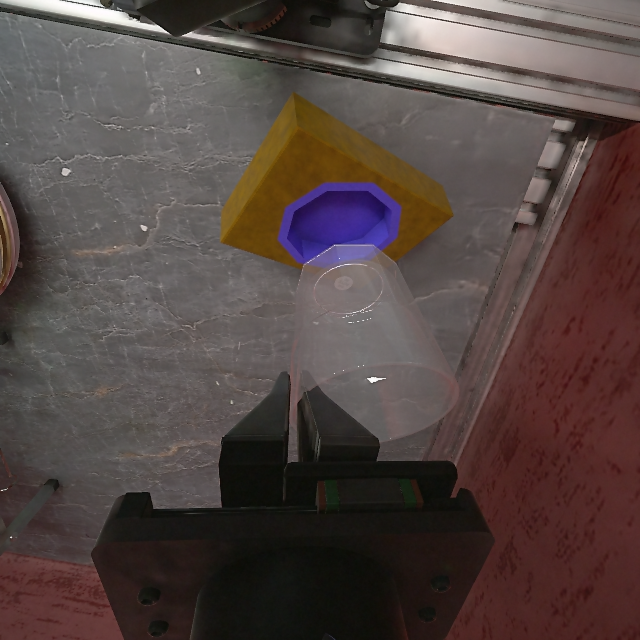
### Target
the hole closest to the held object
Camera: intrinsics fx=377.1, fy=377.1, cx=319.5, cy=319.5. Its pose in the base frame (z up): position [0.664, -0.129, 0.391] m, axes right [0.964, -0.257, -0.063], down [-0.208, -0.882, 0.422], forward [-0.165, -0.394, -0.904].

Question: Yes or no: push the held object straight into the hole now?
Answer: No. Tilt the held object's tail end 11 deg to the far side, pivoting on its leading end. Move the held object 4 mm to the near side. Then slide it straight in.

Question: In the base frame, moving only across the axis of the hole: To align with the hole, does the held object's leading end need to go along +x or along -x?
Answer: +x

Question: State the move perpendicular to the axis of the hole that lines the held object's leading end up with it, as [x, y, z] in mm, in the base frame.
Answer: [1.5, 3.3, 2.4]

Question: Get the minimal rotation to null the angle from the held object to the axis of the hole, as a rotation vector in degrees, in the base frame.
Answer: [11, -2, -1]

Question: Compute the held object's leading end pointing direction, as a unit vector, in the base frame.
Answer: [-0.04, 0.44, -0.90]

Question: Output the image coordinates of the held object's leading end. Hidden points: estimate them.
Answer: (347, 282)

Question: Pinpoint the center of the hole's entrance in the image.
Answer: (340, 230)

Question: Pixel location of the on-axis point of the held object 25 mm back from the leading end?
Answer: (352, 311)

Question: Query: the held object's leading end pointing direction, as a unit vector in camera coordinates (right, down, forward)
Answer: [-0.10, -0.76, 0.65]

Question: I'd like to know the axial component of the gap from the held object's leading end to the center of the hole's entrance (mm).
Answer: 39

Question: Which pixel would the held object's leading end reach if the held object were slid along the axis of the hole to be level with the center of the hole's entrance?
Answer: (339, 235)

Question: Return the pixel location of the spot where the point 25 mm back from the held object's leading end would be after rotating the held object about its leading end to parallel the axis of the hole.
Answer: (352, 315)
